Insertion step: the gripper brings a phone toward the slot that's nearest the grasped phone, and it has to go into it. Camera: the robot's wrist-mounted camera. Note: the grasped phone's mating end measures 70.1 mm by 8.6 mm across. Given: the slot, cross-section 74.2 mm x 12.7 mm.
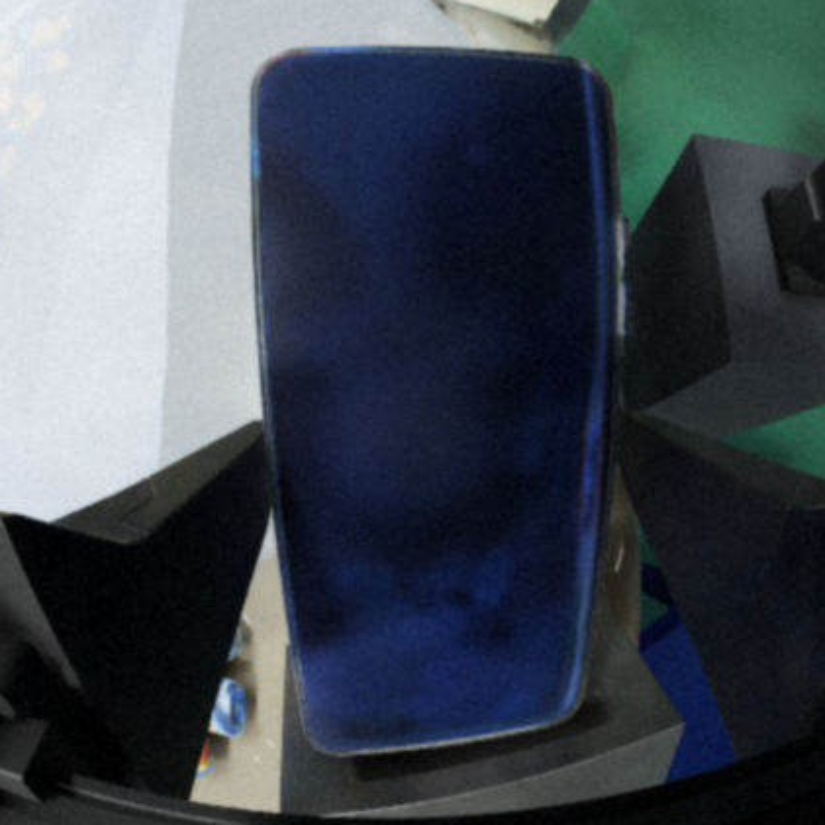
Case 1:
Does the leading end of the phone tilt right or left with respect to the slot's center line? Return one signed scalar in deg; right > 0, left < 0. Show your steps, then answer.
Leading end at (446, 736)
50 mm back along its center line: (450, 582)
If it were straight, that would be at (423, 604)
The difference has a component of 28.9 px right
At about 4.85 px/mm, that's 28.9 / 4.85 = 6.0 mm
Its back end leans asin(6.0 / 50) = 7° that way, so its leading end points left
Final answer: -7
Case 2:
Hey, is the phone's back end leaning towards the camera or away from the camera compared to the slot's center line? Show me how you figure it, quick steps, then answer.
If it were straight, the phone would be seen about 34° from end-on
It's seen about 42° from end-on
Its back end leans 42 - 34 = 8° away from the camera, so its leading end points towards the camera
Final answer: away
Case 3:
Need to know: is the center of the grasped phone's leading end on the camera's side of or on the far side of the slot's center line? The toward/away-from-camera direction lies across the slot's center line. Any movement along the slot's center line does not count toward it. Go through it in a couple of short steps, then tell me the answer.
Leading end at (446, 736), slot at (484, 740)
Gap along the axis ≈ 7.8 mm
Pushed straight in, it lands at (449, 751)
Its miss has a component of 6.1 px towards the camera
Scale that way ≈ 2.91 px/mm
Offset = 6.1 / 2.91 = 2.1 mm
Final answer: camera's side
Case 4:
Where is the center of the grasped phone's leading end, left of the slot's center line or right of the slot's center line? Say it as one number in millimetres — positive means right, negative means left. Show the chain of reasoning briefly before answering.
Leading end at (446, 736), slot at (484, 740)
Gap along the axis ≈ 7.8 mm
Pushed straight in, it lands at (449, 751)
Its miss has a component of 35.8 px left
Scale that way ≈ 3.79 px/mm
Offset = 35.8 / 3.79 = 9.4 mm
Final answer: -9.4
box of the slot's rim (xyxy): [346, 686, 621, 784]
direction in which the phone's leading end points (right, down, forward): [0.04, 0.99, 0.13]
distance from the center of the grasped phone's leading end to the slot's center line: 9.7 mm
